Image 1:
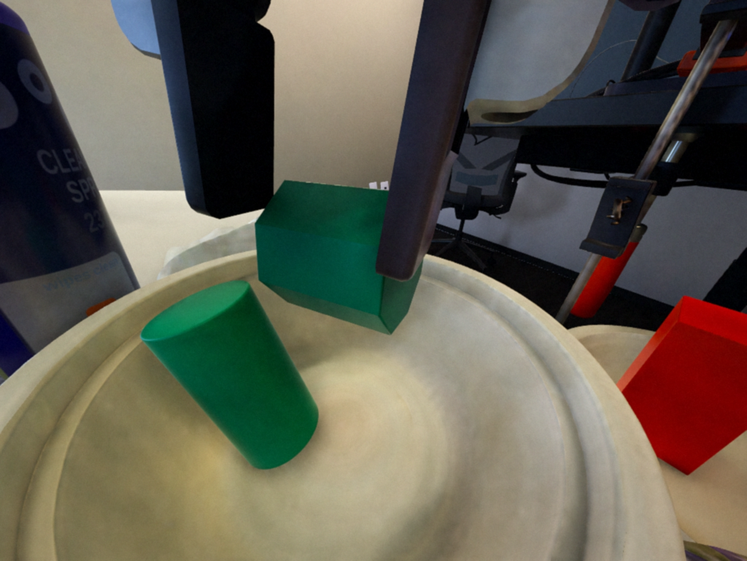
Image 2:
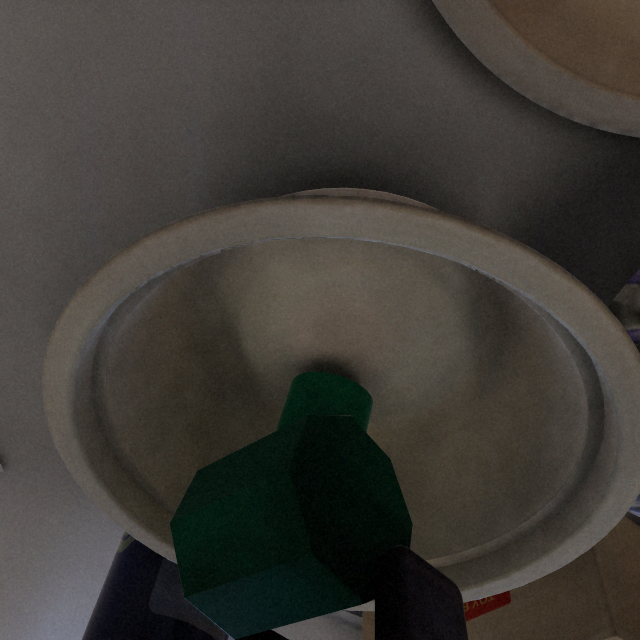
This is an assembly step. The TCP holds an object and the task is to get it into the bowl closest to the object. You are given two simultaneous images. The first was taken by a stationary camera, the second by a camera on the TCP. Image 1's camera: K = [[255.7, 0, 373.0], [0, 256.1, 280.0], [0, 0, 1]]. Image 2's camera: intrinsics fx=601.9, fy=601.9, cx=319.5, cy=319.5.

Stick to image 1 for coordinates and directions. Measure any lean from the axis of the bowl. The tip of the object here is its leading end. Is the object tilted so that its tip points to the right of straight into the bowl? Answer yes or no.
no
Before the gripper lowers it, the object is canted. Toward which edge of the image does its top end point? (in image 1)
Right
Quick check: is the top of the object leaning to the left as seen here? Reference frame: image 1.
No.
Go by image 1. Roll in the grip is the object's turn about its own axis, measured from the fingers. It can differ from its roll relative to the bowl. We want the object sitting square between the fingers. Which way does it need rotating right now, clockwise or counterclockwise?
It needs rotating counterclockwise, by 6°.
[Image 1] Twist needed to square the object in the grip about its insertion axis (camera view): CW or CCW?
CCW
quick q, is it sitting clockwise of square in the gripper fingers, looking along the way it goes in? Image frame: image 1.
yes
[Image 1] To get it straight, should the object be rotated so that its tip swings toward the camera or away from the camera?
Away from the camera
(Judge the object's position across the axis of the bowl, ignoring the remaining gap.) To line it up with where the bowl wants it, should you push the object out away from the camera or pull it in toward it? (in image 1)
Pull in
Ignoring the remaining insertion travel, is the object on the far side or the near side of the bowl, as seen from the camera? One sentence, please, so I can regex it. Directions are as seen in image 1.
It is on the far side.
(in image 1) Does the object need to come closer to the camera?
Yes.
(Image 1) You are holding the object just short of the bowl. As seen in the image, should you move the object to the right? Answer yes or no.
No
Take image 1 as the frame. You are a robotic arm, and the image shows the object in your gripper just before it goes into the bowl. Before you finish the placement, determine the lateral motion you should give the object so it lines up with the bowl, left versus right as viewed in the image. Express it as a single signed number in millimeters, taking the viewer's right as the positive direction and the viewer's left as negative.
-2.5 mm
